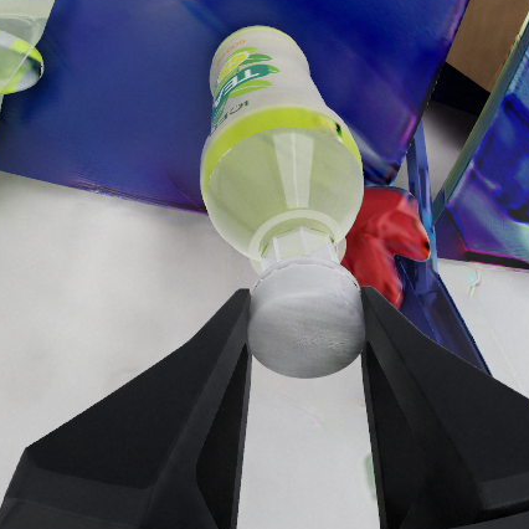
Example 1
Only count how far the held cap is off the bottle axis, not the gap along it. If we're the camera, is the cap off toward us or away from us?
toward us

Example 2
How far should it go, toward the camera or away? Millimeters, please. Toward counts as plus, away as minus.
-3.6 mm

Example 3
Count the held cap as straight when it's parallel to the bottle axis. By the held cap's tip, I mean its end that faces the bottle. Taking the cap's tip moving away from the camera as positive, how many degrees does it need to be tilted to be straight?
-11°

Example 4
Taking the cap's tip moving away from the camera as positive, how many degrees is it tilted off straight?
11°

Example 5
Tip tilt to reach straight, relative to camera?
11° toward the camera.

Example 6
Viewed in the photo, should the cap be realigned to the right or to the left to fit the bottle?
Right

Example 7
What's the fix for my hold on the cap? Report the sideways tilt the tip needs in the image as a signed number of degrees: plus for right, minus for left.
-8°
